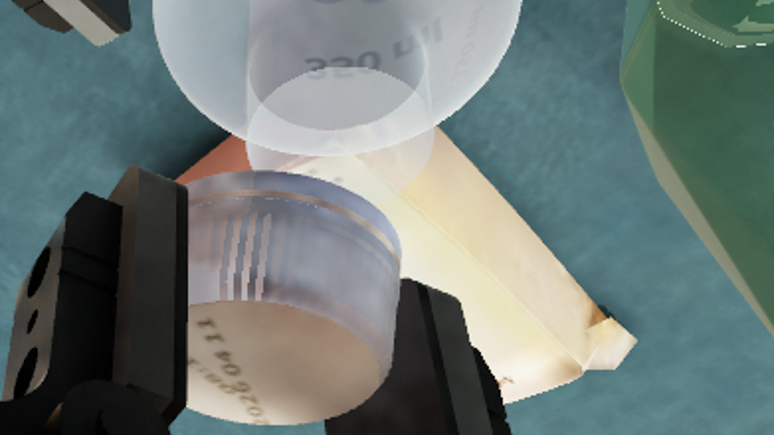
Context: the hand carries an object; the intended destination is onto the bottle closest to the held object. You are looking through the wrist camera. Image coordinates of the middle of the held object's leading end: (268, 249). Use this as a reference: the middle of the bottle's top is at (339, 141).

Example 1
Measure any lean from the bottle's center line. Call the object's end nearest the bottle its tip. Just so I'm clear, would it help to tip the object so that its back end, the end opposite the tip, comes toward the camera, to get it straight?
Yes

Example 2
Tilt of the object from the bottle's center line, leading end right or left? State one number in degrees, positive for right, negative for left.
+6

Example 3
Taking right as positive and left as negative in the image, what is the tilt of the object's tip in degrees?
6°

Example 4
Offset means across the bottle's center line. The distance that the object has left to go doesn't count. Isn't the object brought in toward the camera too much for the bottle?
No
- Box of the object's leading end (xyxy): [141, 169, 401, 318]
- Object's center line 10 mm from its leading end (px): (262, 315)
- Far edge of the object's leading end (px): (278, 318)
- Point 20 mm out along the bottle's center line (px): (348, 240)
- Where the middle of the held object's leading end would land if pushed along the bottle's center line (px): (265, 157)
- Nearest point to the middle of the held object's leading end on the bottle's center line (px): (348, 233)
